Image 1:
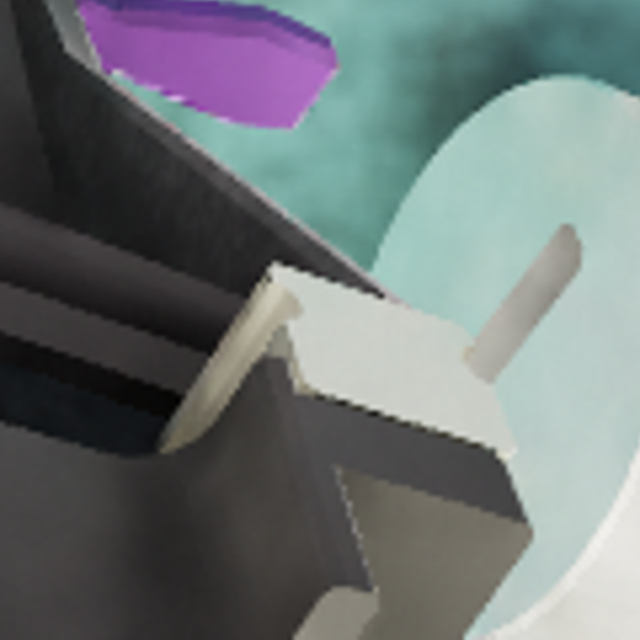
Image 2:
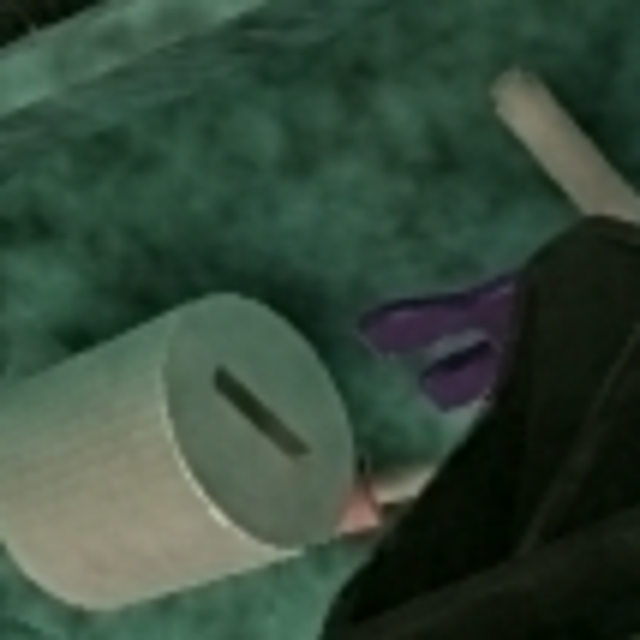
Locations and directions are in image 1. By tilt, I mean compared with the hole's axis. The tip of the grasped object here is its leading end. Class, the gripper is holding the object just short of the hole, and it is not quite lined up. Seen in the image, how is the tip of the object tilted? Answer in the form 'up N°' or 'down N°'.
down 2°
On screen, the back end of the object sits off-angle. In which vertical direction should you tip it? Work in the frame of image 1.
Down
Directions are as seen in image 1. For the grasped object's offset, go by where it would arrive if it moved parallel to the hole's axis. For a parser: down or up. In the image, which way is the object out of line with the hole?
up
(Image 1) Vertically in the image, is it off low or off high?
High
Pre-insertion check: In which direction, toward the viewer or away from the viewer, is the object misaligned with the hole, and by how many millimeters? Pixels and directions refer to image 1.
Away from the viewer, 2.2 mm
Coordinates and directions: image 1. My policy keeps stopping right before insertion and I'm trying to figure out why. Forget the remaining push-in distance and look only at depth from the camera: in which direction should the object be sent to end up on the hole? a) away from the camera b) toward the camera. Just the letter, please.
b
